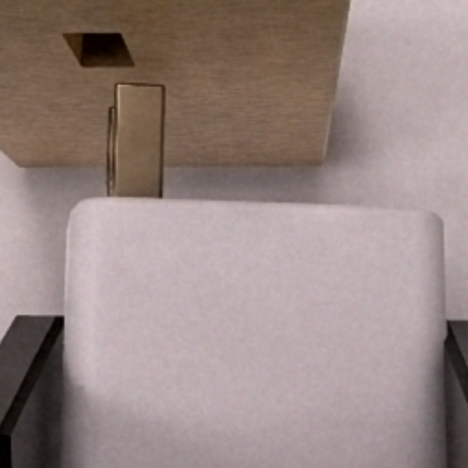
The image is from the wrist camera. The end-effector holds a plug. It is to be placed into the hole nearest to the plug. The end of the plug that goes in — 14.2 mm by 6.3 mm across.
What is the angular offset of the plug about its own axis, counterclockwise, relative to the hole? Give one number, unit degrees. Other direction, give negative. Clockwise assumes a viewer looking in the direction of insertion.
-12

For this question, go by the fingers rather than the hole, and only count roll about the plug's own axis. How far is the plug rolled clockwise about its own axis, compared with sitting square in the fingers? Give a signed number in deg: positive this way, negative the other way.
11

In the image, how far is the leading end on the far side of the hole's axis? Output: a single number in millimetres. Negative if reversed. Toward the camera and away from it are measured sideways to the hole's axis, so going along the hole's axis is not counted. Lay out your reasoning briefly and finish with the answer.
Leading end at [136, 96], hole at [100, 50]
Gap along the axis ≈ 3.5 mm
Pushed straight in, it lands at [136, 70]
Its miss has a component of 18.4 px away from the camera
Scale that way ≈ 2.16 px/mm
Offset = 18.4 / 2.16 = 8.5 mm
=> 8.5

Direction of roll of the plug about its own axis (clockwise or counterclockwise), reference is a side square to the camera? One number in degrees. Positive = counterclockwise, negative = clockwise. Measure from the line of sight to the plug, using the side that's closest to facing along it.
-4

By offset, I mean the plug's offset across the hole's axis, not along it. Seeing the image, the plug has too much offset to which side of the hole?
The right

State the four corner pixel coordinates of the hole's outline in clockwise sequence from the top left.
[61, 33], [120, 32], [136, 67], [81, 67]

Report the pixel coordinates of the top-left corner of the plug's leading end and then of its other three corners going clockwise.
[115, 81], [165, 83], [154, 110], [108, 107]

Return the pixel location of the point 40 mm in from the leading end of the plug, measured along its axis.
[127, 413]

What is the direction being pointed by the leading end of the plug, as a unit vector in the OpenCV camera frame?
[0.01, -0.98, 0.22]

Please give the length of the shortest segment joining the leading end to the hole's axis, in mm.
9.7 mm
